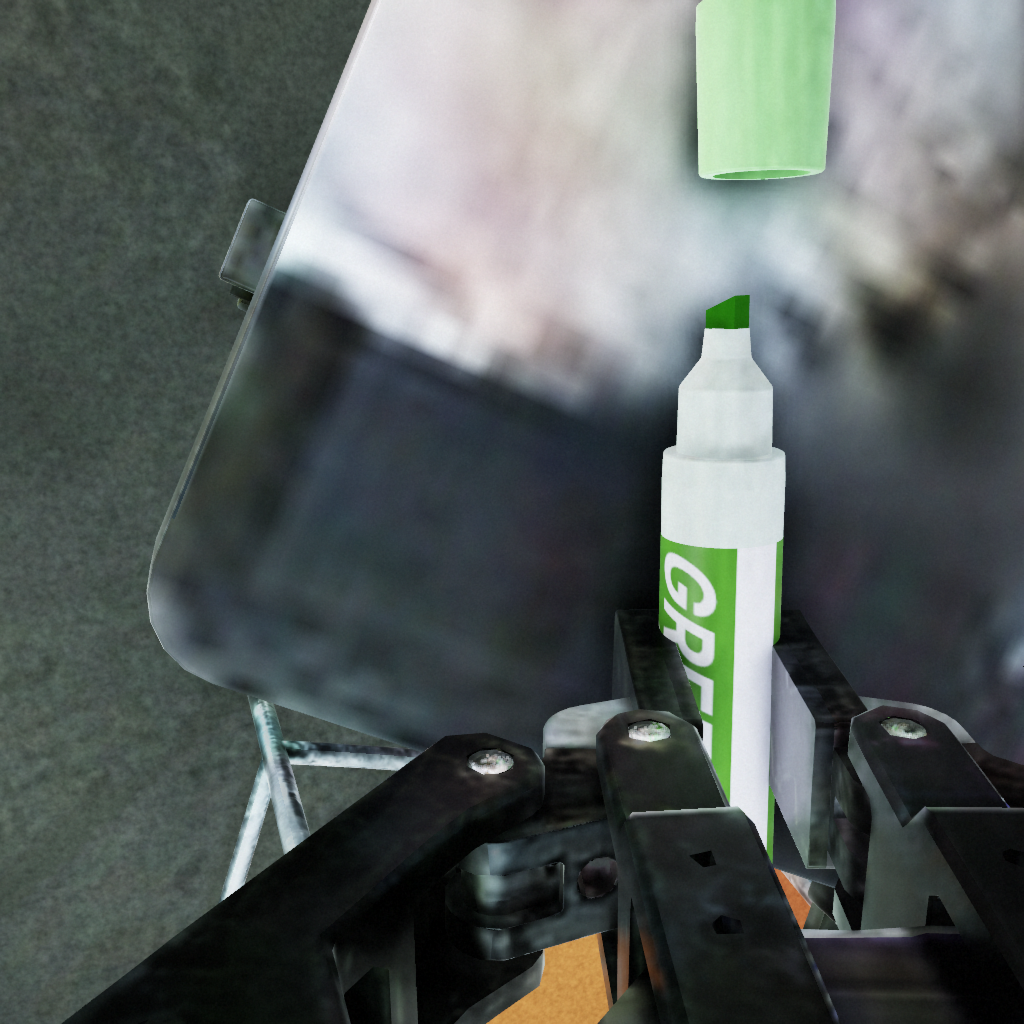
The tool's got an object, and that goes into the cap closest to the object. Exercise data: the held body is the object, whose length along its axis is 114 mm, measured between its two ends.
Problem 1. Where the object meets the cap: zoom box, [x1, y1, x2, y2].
[470, 130, 900, 560]
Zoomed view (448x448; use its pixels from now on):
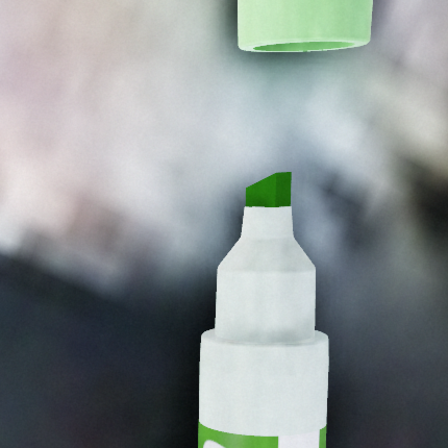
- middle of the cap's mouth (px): (303, 46)
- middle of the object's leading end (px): (272, 172)
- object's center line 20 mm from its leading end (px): (268, 323)
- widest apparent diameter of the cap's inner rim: 102 px
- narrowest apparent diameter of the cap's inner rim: 9 px
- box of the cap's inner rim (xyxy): [252, 41, 354, 51]
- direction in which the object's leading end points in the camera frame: [-0.02, -0.98, -0.22]
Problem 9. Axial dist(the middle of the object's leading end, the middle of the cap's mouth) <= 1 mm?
no
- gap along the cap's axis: 16 mm
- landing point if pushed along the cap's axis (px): (274, 41)
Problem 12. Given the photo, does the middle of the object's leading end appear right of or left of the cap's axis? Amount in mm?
4 mm left
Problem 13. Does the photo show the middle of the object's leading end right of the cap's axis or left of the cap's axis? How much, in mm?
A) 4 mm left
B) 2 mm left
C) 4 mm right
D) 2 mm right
A
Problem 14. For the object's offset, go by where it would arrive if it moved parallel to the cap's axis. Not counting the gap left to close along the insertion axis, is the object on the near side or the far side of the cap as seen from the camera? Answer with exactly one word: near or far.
near
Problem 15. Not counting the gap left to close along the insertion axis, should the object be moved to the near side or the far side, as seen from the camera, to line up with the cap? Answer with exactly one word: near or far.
far
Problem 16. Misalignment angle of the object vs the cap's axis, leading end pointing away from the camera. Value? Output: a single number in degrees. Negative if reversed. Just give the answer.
0
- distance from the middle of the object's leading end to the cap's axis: 10 mm
